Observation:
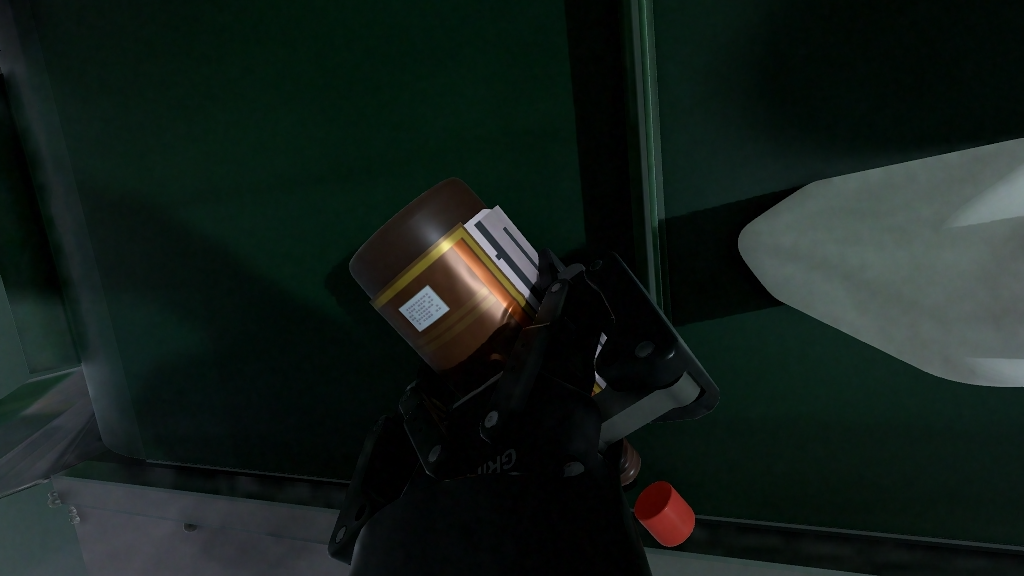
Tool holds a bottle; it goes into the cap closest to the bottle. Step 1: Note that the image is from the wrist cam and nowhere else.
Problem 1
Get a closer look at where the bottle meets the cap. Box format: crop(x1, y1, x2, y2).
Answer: crop(570, 400, 730, 560)
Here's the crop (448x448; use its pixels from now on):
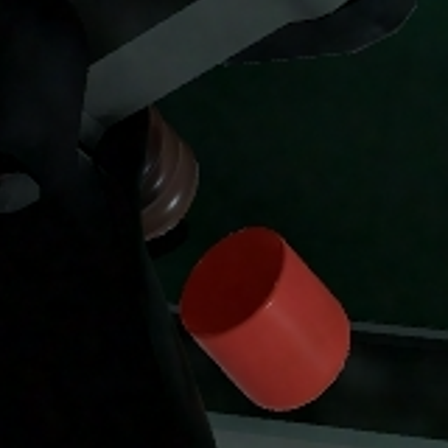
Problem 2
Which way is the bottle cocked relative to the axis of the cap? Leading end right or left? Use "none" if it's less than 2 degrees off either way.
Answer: none
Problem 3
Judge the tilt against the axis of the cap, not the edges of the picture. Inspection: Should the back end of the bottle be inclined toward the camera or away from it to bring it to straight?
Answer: The back end should be inclined 14° away from the camera.
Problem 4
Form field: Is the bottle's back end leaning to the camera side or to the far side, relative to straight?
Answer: The back end leans 14° to the camera side.
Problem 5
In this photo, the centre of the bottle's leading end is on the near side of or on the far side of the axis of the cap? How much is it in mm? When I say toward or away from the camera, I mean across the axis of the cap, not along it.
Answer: Near side, 8.8 mm
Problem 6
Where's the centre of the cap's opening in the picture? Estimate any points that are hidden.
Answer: [230, 279]
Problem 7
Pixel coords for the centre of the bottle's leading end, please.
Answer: [150, 192]
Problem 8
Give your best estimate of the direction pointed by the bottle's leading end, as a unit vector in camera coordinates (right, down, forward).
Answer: [0.64, 0.74, 0.19]
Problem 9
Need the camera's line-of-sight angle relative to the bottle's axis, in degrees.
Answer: 50 degrees
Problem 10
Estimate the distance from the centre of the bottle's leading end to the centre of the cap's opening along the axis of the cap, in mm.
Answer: 28.3 mm
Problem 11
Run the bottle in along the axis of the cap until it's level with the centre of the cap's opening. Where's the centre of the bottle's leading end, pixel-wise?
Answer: [247, 300]
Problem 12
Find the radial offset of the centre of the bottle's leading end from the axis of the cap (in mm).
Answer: 8.8 mm
